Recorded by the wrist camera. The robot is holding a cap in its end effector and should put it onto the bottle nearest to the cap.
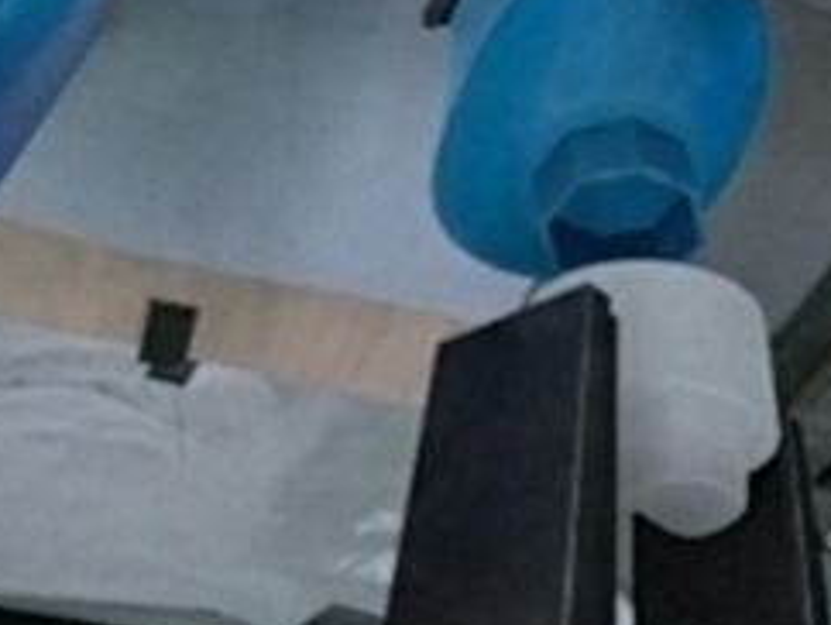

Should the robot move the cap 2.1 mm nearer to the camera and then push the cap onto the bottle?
Not yet. That move goes the wrong way. Tilt the cap's tail end 8° to the right and 13° nearer to the camera, pivoting on its leading end. Move the cap 2.1 mm further from the camera. Then slide it straight on.
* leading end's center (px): (642, 326)
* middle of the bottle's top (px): (623, 233)
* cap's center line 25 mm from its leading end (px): (645, 516)
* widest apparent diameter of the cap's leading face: 238 px
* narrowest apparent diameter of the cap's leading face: 118 px
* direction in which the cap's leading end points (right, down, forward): [0.07, -0.76, 0.65]
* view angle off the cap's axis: 61°
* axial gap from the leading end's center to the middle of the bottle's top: 20.9 mm
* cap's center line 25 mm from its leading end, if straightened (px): (671, 491)
